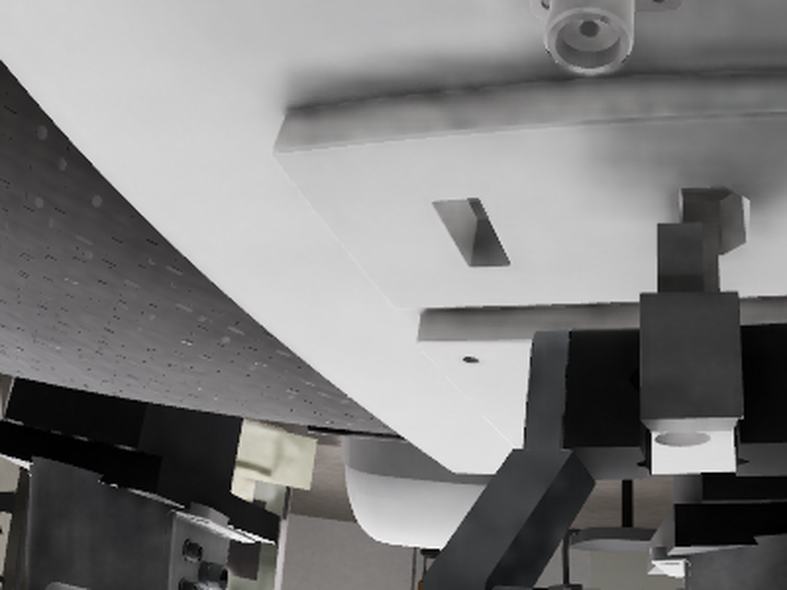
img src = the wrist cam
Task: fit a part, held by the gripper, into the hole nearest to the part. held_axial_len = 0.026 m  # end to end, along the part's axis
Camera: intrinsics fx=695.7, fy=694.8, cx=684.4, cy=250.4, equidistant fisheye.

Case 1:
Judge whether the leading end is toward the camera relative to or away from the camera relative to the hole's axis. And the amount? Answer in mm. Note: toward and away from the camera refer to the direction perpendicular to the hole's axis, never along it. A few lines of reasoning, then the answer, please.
Leading end at [687, 244], hole at [713, 224]
Gap along the axis ≈ 5.2 mm
Pushed straight in, it lands at [686, 213]
Its miss has a component of 12.2 px toward the camera
Scale that way ≈ 3.73 px/mm
Offset = 12.2 / 3.73 = 3.3 mm
So: Toward, 3.3 mm
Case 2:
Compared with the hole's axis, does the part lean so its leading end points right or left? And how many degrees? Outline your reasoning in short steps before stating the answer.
Leading end at [687, 244]
20 mm back along its center line: [690, 383]
If it were straight, that would be at [691, 375]
The difference has a component of 2.0 px left
At about 7.57 px/mm, that's 2.0 / 7.57 = 0.3 mm
Its rear end leans asin(0.3 / 20) = 1° that way, so its leading end points right
So: Right, 1 degree
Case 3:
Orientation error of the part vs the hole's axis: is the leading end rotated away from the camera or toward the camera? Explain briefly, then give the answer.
If it were straight, the part would be seen about 58° from end-on
It's seen about 70° from end-on
Its rear end leans 70 - 58 = 12° away from the camera, so its leading end points toward the camera
So: Toward
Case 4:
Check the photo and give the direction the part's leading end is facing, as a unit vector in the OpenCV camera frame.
[-0.02, -0.94, 0.33]
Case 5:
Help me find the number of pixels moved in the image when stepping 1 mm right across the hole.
6.6
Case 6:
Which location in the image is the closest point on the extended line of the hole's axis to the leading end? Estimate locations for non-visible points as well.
[715, 254]
